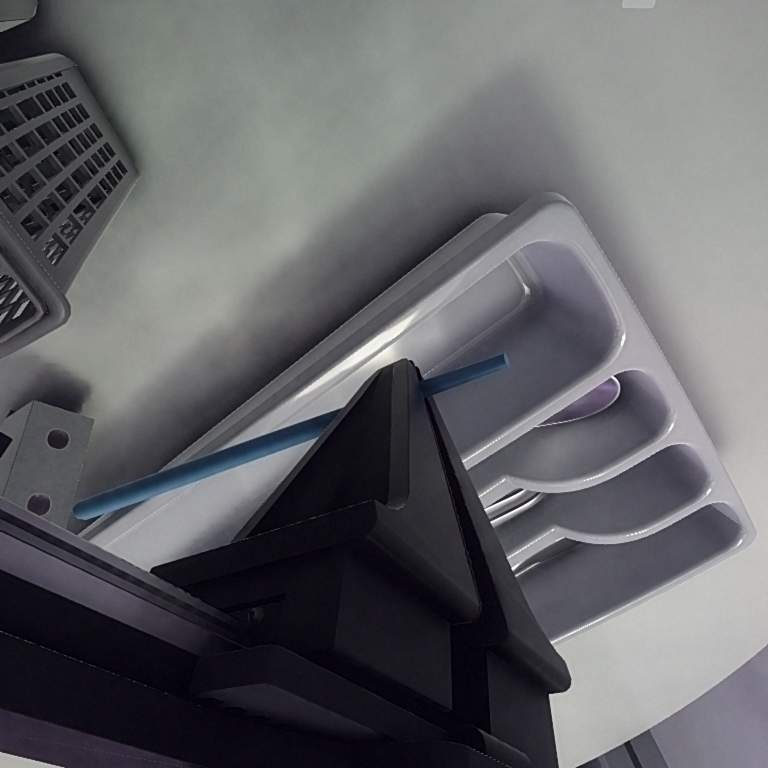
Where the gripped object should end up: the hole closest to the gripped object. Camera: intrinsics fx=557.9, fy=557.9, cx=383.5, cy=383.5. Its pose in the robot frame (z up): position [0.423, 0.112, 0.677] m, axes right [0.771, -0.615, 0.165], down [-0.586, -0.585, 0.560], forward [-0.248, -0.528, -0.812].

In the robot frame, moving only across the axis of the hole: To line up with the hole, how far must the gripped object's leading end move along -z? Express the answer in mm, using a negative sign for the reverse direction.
+5.4

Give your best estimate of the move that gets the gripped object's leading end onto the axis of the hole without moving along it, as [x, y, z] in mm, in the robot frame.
[2.6, 6.1, -5.4]

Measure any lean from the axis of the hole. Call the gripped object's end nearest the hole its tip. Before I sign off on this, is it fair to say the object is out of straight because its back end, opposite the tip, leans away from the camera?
Yes

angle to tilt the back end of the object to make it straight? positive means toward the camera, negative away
+6°

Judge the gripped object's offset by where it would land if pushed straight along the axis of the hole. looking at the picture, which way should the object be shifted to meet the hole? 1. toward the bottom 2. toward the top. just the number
2

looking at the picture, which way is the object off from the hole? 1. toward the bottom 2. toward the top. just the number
1

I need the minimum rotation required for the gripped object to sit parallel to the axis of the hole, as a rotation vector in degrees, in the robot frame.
[-2, -5, 4]

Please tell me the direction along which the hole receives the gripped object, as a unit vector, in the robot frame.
[-0.90, 0.00, -0.43]
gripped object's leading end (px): [82, 510]
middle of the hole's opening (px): [38, 504]
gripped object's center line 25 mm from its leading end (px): [119, 497]
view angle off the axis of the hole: 22°
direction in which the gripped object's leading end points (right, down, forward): [-0.82, 0.31, 0.48]
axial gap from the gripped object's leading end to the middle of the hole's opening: 35.6 mm
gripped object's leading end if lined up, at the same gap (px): [76, 490]
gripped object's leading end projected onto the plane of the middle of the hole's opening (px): [44, 523]
